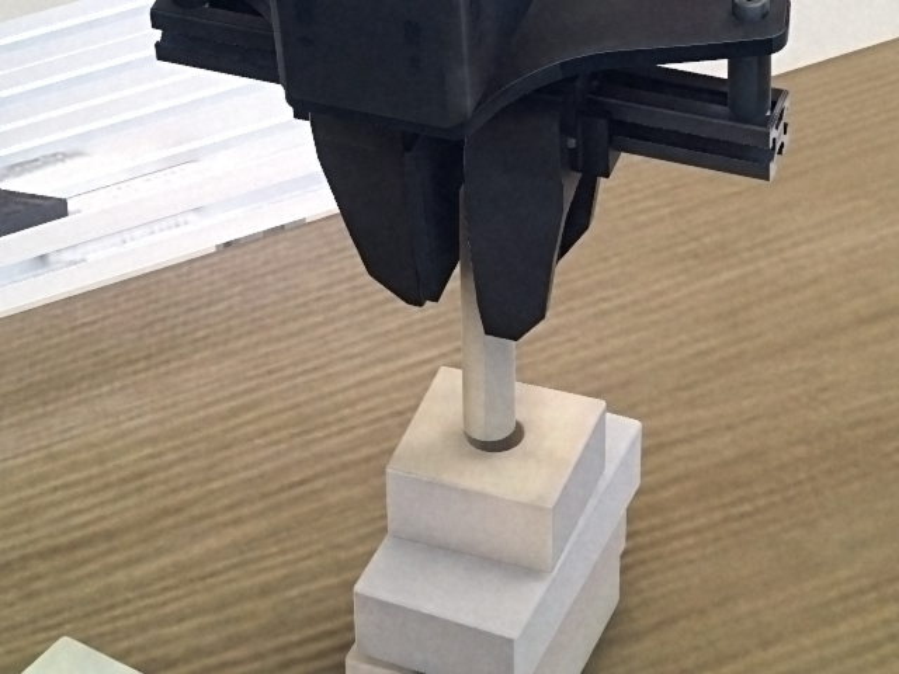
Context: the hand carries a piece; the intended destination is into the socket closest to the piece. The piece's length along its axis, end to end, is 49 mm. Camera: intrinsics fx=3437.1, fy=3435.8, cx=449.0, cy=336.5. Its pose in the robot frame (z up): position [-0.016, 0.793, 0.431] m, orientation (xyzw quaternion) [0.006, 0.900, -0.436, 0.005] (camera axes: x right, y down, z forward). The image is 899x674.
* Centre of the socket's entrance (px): (494, 432)
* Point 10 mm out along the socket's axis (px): (494, 386)
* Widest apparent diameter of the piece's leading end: 52 px
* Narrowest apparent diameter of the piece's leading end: 33 px

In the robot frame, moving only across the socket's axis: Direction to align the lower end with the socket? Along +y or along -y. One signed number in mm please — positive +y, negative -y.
-1.4

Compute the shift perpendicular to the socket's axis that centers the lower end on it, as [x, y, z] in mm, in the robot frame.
[-0.9, -1.4, 0.0]
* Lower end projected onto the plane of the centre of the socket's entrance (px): (489, 437)
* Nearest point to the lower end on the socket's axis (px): (494, 419)

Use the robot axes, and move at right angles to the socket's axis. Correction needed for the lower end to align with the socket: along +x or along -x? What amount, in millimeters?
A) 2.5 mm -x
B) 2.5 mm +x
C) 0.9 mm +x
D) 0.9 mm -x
D
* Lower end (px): (489, 424)

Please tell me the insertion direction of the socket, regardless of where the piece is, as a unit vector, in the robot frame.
[0.00, 0.00, -1.00]
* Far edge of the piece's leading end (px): (489, 408)

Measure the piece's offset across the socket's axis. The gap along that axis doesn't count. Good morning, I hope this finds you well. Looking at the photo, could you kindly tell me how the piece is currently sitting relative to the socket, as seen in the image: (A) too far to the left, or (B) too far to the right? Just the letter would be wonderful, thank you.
A

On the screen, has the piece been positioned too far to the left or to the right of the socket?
It has been positioned too far to the left.
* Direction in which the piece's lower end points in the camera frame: [0.02, 0.79, 0.62]
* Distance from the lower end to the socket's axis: 1.6 mm
